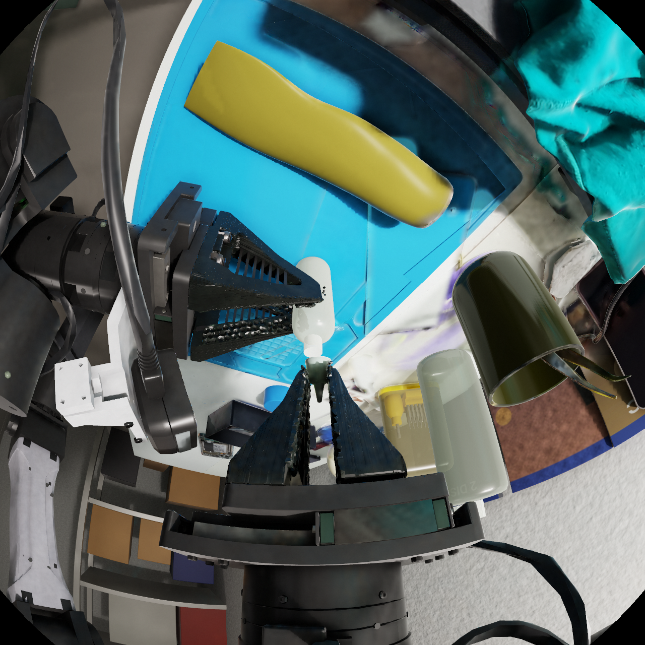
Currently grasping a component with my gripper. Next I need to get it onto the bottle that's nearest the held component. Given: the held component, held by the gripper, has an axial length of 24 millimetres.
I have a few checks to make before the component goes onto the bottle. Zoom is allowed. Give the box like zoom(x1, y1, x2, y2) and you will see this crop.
zoom(270, 320, 370, 420)
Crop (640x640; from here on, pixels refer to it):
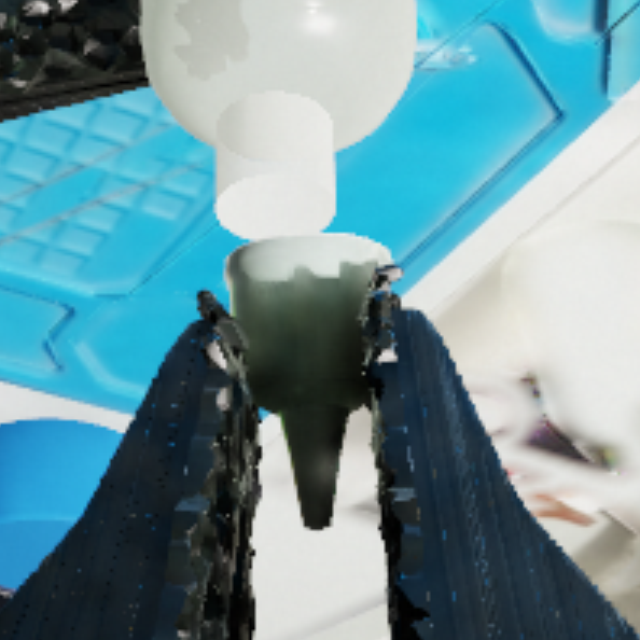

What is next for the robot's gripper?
Swing the component's rear end 14 deg toward the camera, pivoting on its leading end. Shift the component 0.003 m left and 0.001 m toward the camera. Then push it straight on.
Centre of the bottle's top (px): x=275, y=209
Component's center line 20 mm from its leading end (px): x=317, y=482
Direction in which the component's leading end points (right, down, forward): [-0.04, -0.89, 0.45]
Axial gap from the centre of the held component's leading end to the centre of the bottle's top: 0.005 m
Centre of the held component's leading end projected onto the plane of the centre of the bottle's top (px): x=306, y=212
